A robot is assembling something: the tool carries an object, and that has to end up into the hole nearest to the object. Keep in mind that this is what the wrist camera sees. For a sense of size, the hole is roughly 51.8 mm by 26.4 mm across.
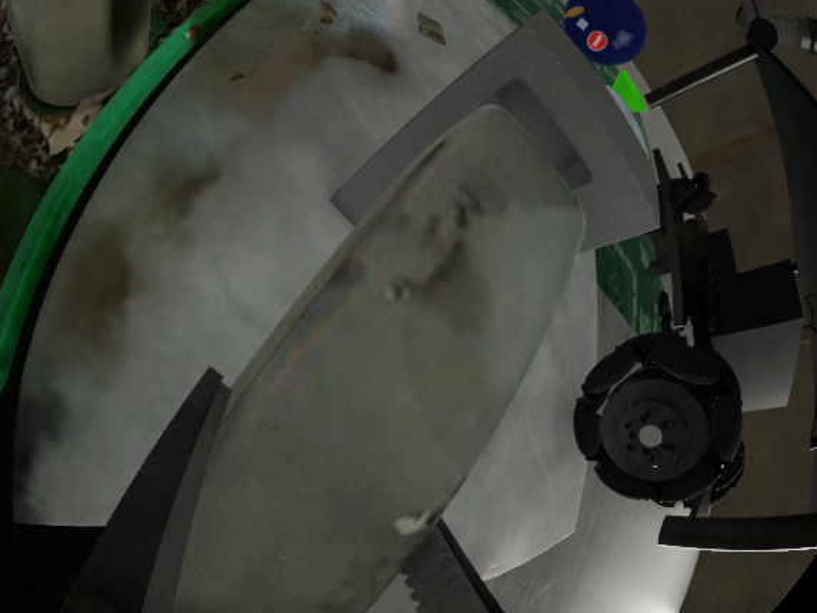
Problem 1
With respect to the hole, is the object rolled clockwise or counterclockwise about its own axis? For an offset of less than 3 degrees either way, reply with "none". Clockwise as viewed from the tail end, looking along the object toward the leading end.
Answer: none
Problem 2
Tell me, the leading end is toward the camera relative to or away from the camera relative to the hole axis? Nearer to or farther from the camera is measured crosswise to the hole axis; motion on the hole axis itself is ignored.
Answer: Toward
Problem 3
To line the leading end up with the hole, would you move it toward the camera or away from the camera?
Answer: Away
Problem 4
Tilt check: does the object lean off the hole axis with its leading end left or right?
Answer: Right
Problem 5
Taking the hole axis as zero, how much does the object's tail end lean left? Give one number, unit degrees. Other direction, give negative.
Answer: 3
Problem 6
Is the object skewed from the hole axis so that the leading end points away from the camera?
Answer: No
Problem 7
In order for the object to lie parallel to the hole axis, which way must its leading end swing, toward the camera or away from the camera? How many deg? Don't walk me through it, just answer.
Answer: Away, 9 degrees
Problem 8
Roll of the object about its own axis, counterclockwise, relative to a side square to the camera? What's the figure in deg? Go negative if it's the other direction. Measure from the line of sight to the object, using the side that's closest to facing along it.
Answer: -28
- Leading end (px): (519, 170)
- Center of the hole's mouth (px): (534, 142)
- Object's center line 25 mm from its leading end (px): (487, 226)
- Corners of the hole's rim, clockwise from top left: (469, 109), (517, 73), (596, 179), (545, 202)
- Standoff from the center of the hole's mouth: 35.3 mm
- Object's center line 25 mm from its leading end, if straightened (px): (496, 220)
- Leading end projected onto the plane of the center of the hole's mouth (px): (539, 124)
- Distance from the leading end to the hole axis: 8.8 mm
